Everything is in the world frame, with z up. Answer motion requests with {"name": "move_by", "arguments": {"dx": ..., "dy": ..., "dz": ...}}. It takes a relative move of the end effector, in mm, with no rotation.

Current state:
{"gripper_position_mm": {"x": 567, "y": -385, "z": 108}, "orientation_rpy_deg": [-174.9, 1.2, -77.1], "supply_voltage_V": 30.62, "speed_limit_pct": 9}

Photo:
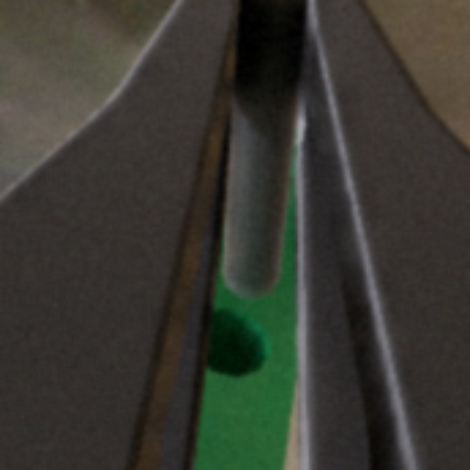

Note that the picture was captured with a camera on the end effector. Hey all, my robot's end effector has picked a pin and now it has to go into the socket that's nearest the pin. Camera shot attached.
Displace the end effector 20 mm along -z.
{"name": "move_by", "arguments": {"dx": 0, "dy": 0, "dz": -20}}
